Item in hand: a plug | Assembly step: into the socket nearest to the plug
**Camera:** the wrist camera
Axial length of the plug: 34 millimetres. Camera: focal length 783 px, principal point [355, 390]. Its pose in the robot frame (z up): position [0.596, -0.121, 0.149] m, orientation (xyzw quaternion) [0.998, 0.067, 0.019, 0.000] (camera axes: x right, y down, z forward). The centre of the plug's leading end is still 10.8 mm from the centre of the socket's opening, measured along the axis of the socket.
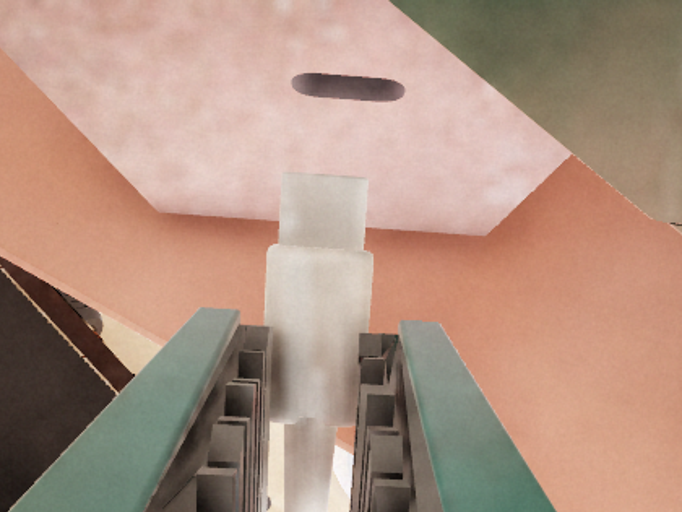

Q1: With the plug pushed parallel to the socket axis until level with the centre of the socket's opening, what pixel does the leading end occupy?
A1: [332, 61]

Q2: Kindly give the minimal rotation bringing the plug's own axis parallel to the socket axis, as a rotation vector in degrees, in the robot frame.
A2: [-12, -1, 0]

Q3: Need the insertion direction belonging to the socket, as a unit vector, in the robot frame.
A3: [-0.07, 1.00, 0.00]

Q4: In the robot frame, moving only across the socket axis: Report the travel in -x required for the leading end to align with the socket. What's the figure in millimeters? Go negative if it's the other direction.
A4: -2

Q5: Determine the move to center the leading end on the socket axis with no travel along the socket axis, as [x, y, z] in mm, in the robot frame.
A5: [1.7, 0.1, -6.3]

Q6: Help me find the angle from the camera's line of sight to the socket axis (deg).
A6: 69°

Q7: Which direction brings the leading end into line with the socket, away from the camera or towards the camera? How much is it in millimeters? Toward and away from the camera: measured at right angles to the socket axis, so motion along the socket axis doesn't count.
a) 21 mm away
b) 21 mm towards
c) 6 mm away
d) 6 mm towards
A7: c

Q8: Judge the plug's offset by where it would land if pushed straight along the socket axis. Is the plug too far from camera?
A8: No

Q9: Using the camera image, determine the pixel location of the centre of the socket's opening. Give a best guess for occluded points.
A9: [348, 88]

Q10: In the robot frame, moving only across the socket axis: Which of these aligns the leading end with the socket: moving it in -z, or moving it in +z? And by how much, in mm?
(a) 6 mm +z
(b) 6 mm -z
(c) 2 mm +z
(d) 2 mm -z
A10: b

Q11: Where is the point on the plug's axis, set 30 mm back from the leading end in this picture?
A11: [307, 476]

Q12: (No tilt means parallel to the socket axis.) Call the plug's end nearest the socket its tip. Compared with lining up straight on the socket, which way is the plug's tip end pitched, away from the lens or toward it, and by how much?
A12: Toward the lens, 12°

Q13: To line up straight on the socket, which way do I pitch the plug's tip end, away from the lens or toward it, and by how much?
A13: Away from the lens, 12°

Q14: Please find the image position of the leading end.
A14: [325, 174]
